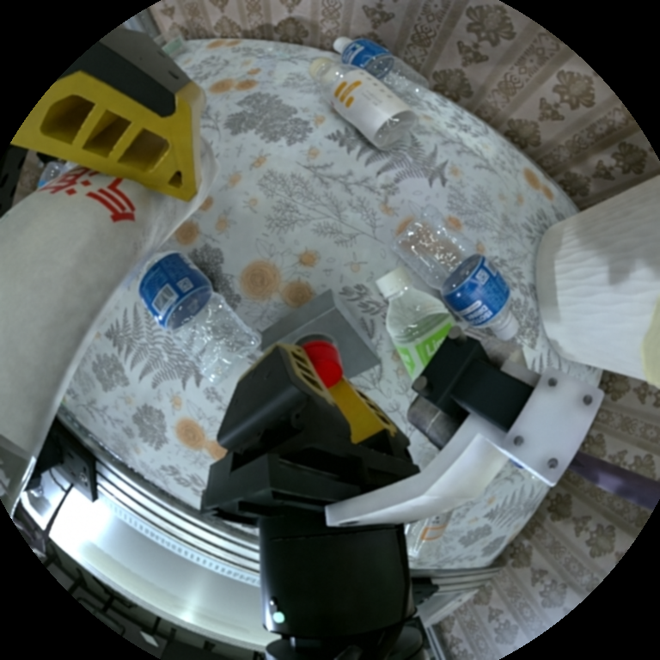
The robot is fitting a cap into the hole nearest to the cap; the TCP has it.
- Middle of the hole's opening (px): (314, 349)
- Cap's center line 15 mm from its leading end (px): (319, 375)
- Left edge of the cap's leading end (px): (294, 360)
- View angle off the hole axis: 47°
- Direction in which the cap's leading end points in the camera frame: [-0.14, -0.62, 0.77]
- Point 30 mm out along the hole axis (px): (319, 382)
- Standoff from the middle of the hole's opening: 20 mm
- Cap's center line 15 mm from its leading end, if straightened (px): (319, 375)
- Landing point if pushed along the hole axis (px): (313, 337)
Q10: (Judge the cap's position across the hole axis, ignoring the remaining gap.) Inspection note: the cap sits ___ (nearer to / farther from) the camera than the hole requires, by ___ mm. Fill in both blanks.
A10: Nearer to, 13 mm
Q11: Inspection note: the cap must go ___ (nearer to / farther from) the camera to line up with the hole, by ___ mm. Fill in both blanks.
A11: Farther from, 13 mm
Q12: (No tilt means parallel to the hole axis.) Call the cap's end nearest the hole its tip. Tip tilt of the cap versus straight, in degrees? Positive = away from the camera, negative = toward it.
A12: +4°
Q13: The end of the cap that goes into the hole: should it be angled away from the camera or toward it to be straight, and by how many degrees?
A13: Toward the camera, 4°
